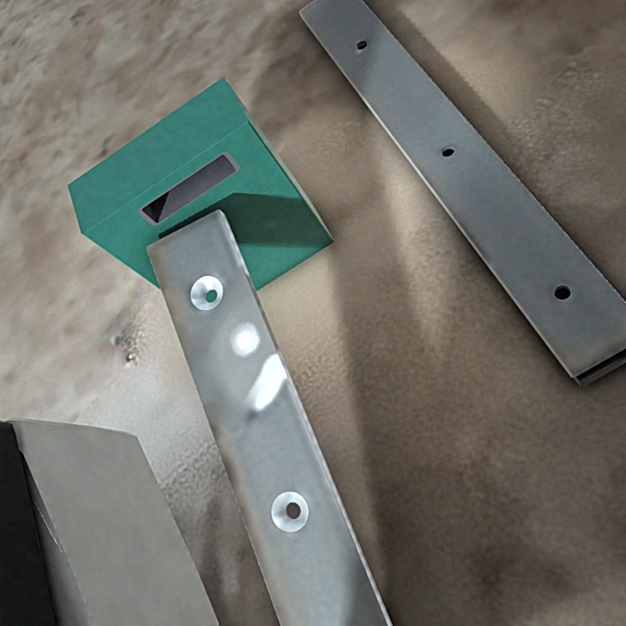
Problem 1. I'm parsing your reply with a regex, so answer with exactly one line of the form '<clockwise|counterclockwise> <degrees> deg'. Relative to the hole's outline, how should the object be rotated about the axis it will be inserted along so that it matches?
counterclockwise 2.8 deg

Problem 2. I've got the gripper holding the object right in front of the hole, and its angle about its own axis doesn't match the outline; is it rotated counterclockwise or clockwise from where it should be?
It's rotated 2.8° clockwise from where it should be.

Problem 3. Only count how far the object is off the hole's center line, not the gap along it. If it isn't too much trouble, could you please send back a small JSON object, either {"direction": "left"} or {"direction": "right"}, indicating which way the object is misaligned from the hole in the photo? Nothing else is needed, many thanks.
{"direction": "left"}

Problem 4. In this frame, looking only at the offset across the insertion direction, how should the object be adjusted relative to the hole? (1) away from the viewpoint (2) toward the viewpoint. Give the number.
2

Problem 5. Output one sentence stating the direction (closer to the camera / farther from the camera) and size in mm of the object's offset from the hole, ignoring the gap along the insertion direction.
The object is 9.1 mm farther from the camera.

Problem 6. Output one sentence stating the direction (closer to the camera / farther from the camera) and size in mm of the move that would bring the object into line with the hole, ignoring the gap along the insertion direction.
Move it 9.1 mm closer to the camera.

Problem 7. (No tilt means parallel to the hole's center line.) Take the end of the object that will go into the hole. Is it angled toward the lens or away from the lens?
Toward the lens

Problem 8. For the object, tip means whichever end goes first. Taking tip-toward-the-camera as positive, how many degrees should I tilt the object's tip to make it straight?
-14.3 degrees
